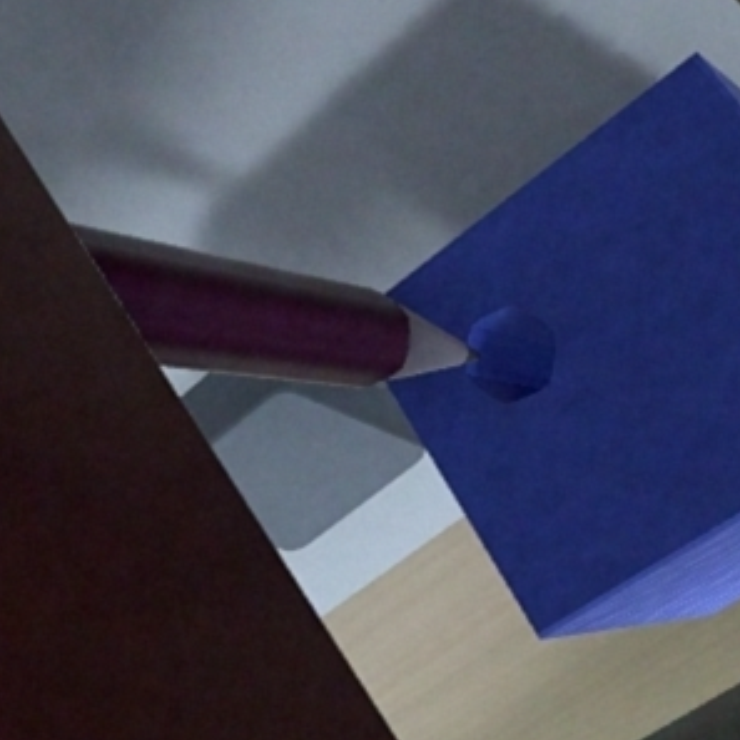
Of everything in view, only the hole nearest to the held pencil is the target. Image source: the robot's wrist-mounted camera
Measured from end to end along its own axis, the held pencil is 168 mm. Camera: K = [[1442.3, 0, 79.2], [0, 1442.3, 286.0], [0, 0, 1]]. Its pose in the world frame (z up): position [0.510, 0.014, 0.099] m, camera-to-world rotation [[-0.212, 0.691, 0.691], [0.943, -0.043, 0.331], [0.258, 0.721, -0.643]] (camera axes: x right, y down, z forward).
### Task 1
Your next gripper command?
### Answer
Shift the held pencil 0.09 cm toward the top of the picture and 0.21 cm to the near side. Then guide it straight in.
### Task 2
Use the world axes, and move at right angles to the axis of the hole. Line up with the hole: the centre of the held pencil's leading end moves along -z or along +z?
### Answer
+z
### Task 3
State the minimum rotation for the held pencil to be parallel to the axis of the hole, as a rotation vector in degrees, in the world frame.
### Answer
[1, -1, -1]
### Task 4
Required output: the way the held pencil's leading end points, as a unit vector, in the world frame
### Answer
[0.47, 0.85, -0.25]
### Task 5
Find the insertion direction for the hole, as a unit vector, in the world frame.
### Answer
[0.49, 0.84, -0.23]
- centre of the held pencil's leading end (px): (476, 355)
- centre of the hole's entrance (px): (509, 354)
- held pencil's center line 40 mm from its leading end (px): (246, 318)
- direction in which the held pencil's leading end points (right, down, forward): [0.63, 0.11, 0.77]
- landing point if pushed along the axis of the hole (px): (487, 358)
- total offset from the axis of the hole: 0.22 cm
